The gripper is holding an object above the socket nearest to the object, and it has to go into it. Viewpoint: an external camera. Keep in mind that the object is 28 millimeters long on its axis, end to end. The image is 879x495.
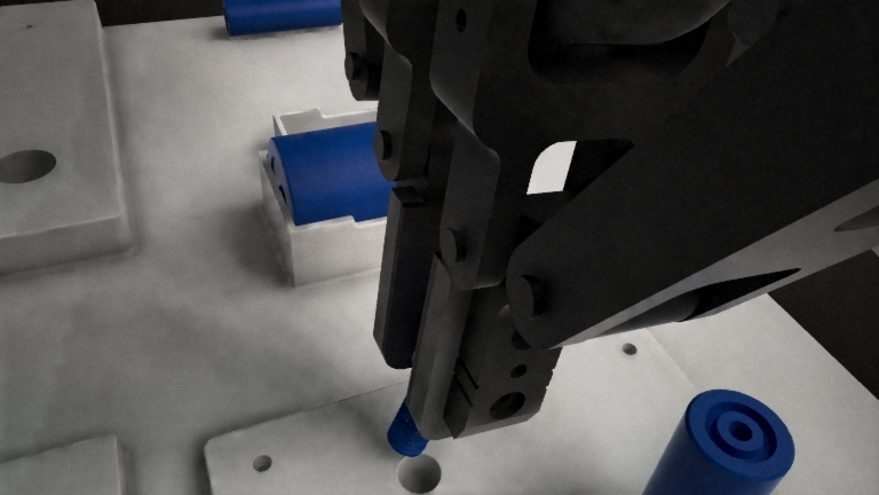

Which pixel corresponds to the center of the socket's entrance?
[419, 472]

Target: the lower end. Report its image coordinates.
[405, 441]

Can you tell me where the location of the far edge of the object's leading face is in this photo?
[405, 426]

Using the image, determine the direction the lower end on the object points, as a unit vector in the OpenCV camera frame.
[-0.38, 0.80, 0.46]

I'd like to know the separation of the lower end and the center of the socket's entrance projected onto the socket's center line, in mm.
5 mm

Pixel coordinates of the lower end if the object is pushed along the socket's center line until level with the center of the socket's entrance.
[404, 456]

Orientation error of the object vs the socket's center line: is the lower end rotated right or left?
left

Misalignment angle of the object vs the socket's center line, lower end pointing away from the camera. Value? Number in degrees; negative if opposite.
-12.0

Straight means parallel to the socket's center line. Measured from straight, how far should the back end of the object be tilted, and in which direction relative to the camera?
12.0°, toward the camera

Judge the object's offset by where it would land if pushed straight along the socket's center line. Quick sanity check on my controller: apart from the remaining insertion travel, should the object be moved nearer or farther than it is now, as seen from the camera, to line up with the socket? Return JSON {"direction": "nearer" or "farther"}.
{"direction": "nearer"}

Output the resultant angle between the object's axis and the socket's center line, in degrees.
21.4°
